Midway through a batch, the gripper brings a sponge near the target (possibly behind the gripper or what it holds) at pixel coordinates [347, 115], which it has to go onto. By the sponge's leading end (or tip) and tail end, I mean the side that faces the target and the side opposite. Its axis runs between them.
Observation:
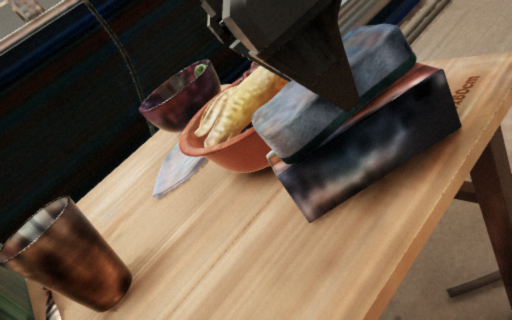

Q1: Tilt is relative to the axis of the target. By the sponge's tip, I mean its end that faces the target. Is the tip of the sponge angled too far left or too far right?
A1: Too far right
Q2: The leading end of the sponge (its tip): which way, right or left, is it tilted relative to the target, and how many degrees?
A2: Right, 8°
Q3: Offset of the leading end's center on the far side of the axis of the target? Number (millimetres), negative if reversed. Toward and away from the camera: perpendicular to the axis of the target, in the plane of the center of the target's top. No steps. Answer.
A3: -7.9
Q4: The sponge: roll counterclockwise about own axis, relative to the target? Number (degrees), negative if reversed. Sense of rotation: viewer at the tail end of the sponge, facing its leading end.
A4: 2
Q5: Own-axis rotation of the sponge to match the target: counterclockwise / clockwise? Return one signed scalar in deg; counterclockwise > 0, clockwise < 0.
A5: -2
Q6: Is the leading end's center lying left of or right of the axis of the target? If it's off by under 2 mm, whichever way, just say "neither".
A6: left
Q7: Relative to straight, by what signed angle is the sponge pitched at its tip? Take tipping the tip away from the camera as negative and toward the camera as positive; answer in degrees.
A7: +4°
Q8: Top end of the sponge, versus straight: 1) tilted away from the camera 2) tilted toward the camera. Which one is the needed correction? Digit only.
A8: 2
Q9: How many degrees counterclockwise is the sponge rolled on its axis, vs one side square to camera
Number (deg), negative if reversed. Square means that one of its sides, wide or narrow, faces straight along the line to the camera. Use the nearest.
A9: 11
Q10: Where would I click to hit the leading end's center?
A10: [335, 106]
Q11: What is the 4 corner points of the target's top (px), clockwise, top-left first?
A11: [264, 154], [410, 59], [444, 68], [277, 177]
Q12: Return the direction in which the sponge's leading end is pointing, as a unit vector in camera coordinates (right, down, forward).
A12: [0.63, 0.69, 0.37]
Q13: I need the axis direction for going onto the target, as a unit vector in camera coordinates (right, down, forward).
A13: [0.51, 0.72, 0.46]
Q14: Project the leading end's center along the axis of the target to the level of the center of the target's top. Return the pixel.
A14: [344, 122]
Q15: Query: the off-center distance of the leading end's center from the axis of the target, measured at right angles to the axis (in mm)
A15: 8.9
